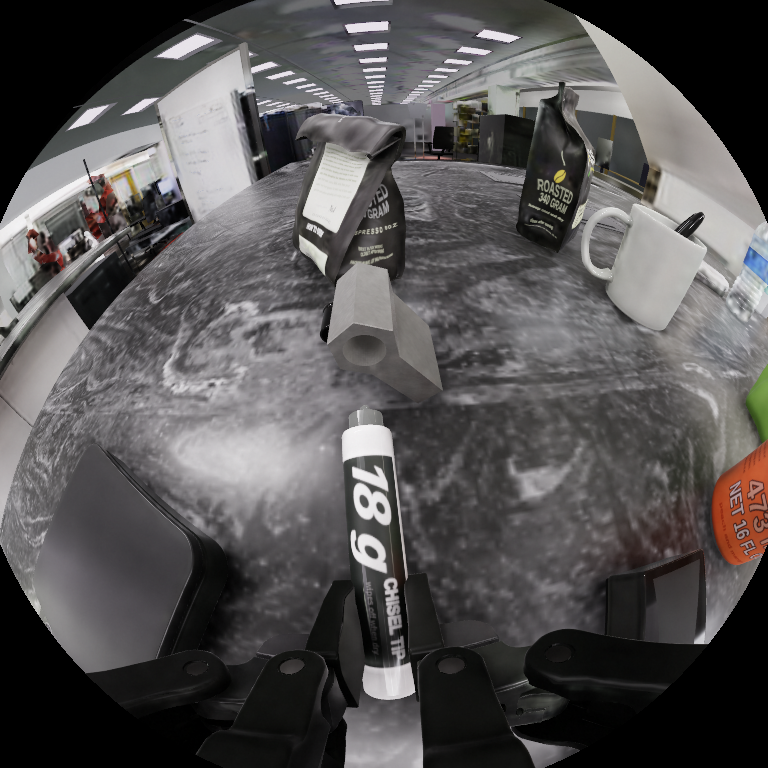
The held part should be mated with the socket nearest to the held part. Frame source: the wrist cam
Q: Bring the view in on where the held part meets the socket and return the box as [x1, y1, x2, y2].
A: [170, 250, 560, 640]
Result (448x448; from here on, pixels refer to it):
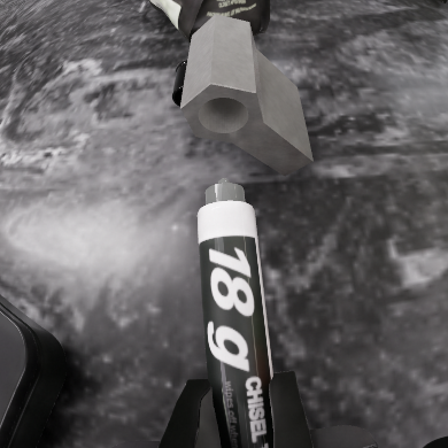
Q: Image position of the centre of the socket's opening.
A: (223, 116)
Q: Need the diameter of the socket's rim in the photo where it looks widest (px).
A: 50
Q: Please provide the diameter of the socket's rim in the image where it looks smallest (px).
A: 35
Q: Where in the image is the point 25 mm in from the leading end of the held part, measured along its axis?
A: (229, 254)
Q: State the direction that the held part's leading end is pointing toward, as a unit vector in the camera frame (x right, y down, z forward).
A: [-0.10, -0.86, 0.51]
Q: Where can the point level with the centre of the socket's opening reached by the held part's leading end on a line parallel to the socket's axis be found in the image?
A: (224, 119)
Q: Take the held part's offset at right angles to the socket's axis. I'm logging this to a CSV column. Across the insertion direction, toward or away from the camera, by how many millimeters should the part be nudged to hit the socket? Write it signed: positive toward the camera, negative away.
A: 1.8
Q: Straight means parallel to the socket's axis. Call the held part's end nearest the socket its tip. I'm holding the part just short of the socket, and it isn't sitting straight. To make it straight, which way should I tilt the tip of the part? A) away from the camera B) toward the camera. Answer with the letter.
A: A
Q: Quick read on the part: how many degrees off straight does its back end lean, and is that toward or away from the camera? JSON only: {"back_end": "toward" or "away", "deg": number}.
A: {"back_end": "away", "deg": 8}
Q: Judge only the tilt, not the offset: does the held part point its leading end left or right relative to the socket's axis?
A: Left
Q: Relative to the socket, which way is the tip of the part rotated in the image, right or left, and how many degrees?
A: Left, 4 degrees
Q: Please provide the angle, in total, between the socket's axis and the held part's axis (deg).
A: 9
